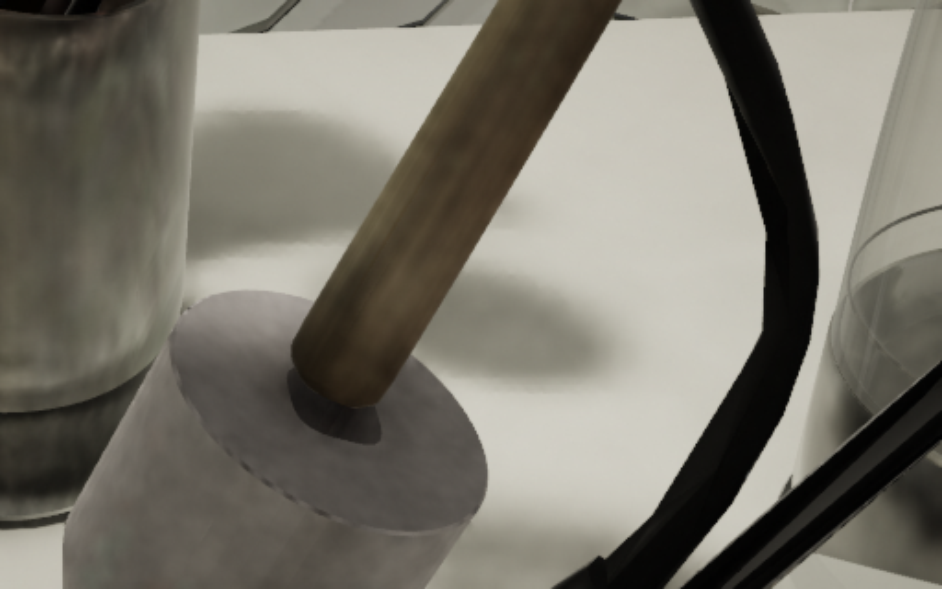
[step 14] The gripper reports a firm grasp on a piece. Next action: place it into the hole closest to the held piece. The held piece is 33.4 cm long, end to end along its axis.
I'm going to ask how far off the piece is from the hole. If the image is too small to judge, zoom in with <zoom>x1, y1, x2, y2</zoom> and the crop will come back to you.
<zoom>150, 20, 650, 520</zoom>
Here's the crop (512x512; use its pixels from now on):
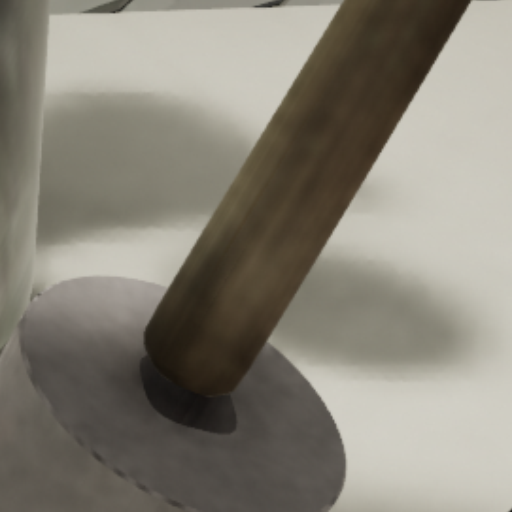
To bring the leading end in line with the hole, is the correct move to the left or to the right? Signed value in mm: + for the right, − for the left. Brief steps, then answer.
Leading end at (181, 373), hole at (188, 393)
Gap along the axis ≈ 3.3 mm
Pushed straight in, it lands at (173, 386)
Its miss has a component of 16.8 px to the left
Scale that way ≈ 5.36 px/mm
Offset = 16.8 / 5.36 = 3.1 mm
Final answer: 3.1
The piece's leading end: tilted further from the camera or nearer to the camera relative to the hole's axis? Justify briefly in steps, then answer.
If it were straight, the piece would be seen about 58° from end-on
It's seen about 70° from end-on
Its back end leans 70 - 58 = 12° further from the camera, so its leading end points nearer to the camera
Final answer: nearer
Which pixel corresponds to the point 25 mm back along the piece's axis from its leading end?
(248, 263)
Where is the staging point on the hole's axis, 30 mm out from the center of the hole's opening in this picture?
(262, 274)
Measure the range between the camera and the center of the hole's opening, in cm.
42.5 cm
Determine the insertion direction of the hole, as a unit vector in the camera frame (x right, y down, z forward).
[-0.48, 0.75, 0.46]
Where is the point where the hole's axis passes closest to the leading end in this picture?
(196, 380)
